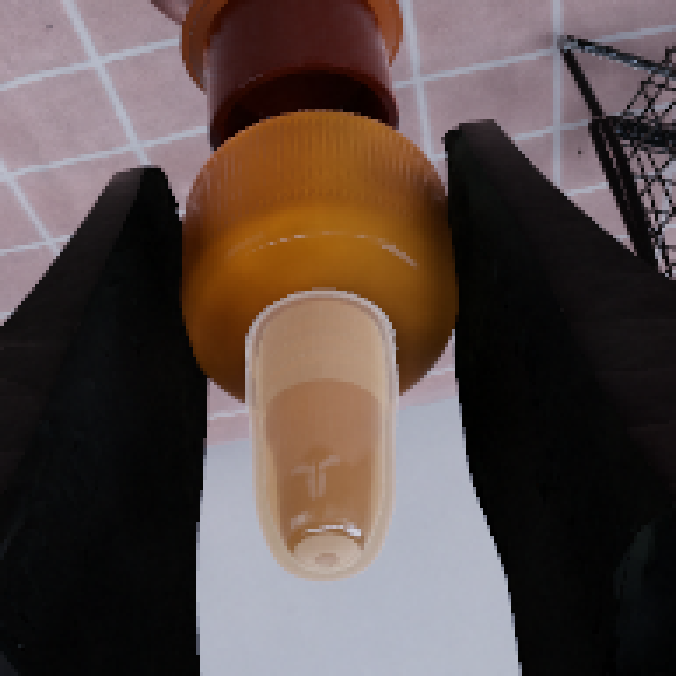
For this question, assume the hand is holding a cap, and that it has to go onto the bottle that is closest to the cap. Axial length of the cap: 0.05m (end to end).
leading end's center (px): [316, 223]
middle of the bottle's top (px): [305, 133]
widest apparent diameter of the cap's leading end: 264 px
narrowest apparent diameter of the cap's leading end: 213 px
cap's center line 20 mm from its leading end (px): [324, 334]
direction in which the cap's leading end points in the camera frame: [-0.01, -0.56, 0.83]
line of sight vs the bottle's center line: 47°
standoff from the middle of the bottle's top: 12.6 mm
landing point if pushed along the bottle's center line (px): [304, 147]
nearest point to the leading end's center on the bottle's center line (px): [318, 210]
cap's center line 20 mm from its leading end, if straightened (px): [339, 365]

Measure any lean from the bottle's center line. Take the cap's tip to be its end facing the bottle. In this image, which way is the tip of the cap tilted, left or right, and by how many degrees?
Right, 3 degrees

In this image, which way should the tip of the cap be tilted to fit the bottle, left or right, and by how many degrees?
Left, 3 degrees

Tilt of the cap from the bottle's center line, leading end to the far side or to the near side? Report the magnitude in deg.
17° to the far side

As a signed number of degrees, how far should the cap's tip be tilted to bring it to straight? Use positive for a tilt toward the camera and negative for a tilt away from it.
+17°

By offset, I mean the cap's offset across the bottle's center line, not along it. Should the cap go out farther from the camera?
No

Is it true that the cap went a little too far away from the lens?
Yes
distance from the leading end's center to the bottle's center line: 2.5 mm
